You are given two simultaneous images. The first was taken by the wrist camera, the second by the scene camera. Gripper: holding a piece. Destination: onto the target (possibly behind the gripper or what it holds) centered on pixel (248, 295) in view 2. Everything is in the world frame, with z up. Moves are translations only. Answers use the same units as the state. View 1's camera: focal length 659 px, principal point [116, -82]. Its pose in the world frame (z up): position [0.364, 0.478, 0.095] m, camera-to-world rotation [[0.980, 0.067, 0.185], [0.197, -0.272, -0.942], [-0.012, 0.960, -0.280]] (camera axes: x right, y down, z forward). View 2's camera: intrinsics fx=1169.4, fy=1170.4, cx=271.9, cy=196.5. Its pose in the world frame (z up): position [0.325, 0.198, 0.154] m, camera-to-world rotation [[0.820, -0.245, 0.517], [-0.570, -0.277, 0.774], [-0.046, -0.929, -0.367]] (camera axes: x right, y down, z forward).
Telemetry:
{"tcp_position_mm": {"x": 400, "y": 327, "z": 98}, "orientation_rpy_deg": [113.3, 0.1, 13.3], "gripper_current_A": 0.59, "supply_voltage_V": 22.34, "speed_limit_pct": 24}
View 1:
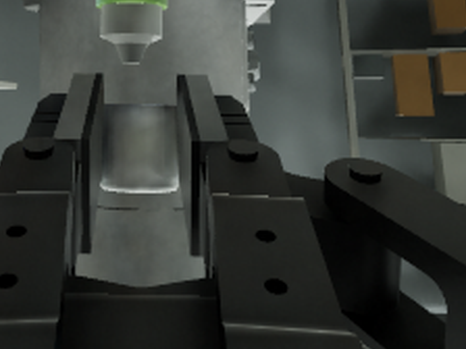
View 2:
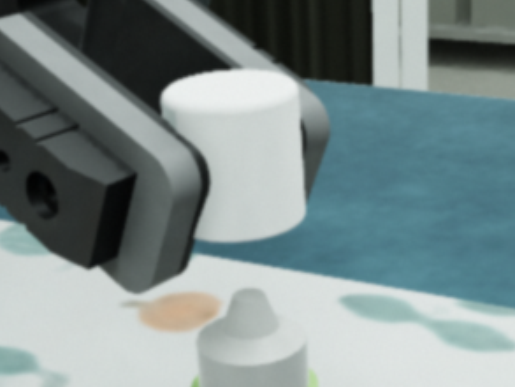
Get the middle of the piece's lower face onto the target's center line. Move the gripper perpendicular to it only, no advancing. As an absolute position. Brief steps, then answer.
Now at {"x": 400, "y": 327, "z": 98}
Move by {"x": -1, "y": -3, "z": 0}
x: 400 - 1 = 399
y: 327 - 3 = 324
z: 98 + 0 = 98
=> {"x": 399, "y": 324, "z": 98}
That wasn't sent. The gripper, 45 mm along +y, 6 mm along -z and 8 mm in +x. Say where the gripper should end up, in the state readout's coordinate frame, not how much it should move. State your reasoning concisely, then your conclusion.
Now at {"x": 400, "y": 327, "z": 98}
Move by {"x": 8, "y": 45, "z": -6}
x: 400 + 8 = 408
y: 327 + 45 = 372
z: 98 - 6 = 92
=> {"x": 408, "y": 372, "z": 92}
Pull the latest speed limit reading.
24%
